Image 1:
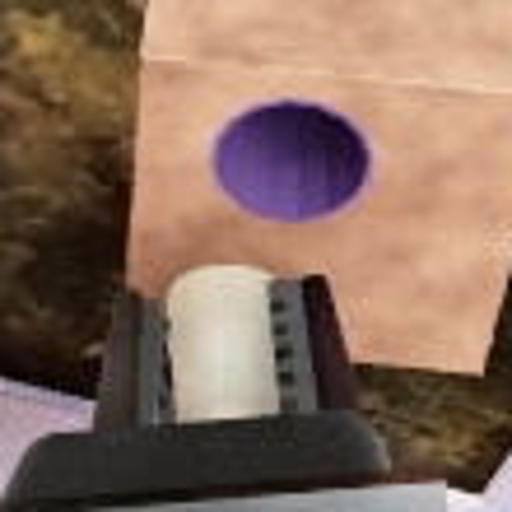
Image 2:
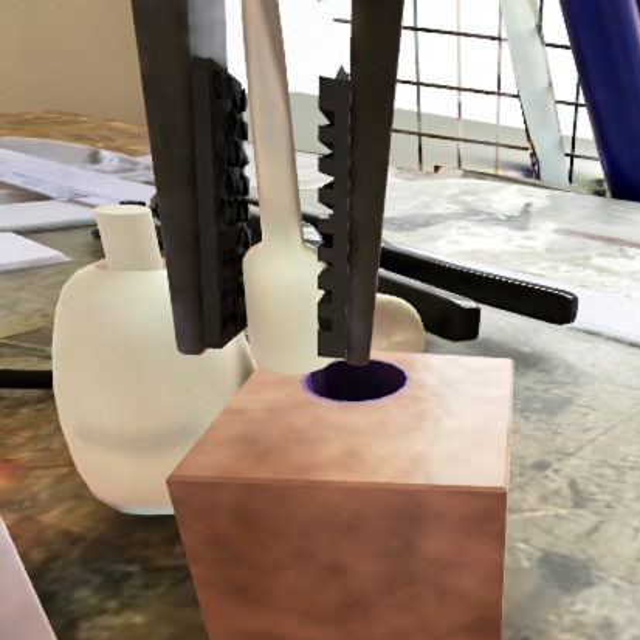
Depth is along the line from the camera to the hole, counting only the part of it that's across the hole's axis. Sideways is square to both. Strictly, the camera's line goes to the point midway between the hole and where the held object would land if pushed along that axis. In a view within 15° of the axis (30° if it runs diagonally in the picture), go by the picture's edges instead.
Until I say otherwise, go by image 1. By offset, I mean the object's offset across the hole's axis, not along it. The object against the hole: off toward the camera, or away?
away
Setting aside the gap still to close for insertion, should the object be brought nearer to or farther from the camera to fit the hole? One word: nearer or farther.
nearer
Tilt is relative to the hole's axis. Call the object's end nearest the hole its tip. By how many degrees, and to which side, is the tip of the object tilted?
5° to the left
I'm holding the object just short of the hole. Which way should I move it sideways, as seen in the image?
Right.
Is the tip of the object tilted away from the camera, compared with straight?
No
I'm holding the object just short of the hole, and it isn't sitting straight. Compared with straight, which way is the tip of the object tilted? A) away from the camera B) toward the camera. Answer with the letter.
B
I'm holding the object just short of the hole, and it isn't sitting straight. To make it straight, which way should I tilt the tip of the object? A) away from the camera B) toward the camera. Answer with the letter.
A
